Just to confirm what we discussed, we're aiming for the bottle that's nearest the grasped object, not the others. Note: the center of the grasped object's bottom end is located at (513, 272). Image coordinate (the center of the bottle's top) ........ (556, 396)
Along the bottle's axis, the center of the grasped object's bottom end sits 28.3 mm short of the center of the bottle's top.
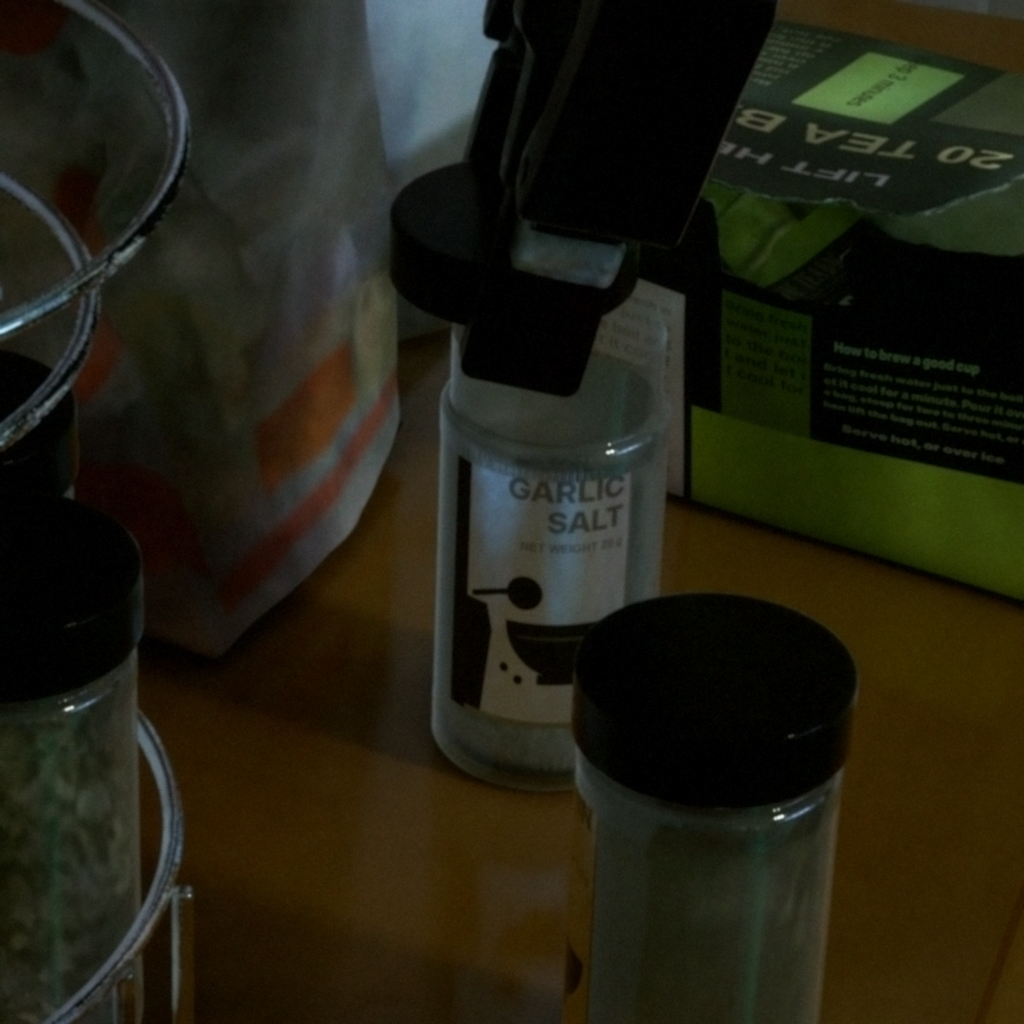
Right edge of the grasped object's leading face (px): (638, 277)
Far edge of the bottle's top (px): (558, 342)
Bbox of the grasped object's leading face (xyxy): [387, 214, 637, 333]
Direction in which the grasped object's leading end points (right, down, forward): [-0.03, 0.85, 0.52]
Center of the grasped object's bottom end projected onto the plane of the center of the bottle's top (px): (507, 409)
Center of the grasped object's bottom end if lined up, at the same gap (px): (562, 259)
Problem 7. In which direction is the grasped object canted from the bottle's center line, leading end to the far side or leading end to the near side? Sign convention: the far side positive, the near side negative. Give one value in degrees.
1
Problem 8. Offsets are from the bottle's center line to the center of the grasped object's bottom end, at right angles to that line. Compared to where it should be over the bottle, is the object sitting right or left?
left
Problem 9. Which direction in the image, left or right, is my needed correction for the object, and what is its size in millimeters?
Right, 8.9 mm
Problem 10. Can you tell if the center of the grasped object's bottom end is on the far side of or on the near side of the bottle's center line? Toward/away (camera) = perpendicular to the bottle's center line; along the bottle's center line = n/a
Near side
